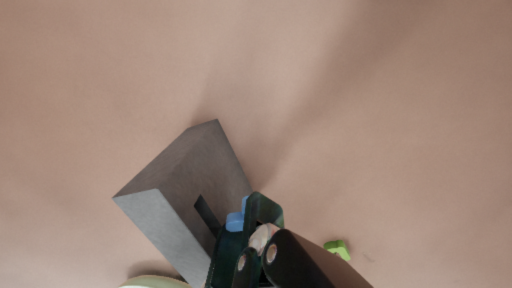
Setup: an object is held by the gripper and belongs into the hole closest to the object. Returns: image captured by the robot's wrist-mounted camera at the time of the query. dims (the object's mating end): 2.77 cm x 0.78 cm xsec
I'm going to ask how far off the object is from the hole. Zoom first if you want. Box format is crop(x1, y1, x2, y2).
crop(160, 170, 260, 270)
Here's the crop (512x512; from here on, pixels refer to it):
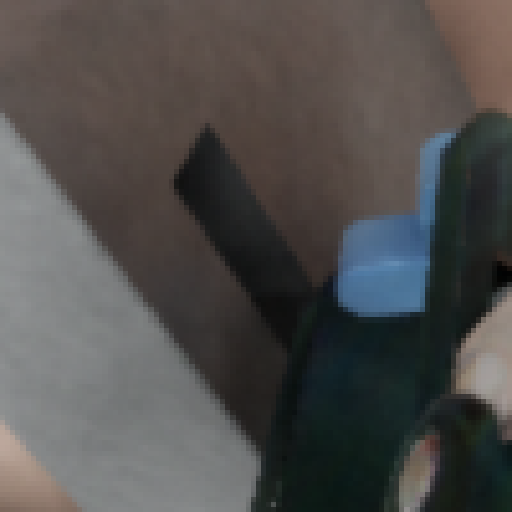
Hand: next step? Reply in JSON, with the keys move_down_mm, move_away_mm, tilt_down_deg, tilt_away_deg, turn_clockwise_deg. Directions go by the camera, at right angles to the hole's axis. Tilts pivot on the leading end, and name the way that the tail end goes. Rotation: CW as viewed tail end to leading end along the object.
{"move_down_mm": -4.7, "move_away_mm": -5.0, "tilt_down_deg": 1, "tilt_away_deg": -16, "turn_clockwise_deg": -1}
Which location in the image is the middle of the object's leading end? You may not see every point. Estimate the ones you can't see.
(340, 271)
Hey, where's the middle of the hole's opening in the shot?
(250, 241)
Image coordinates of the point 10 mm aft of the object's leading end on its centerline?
(422, 259)
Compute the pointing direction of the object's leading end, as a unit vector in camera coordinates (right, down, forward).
[-0.98, 0.17, 0.06]
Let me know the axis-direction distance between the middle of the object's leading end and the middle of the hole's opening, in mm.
9.0 mm
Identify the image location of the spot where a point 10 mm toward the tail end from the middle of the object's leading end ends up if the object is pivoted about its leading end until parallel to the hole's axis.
(415, 261)
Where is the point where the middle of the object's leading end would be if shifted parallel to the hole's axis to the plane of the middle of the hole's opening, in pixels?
(275, 279)
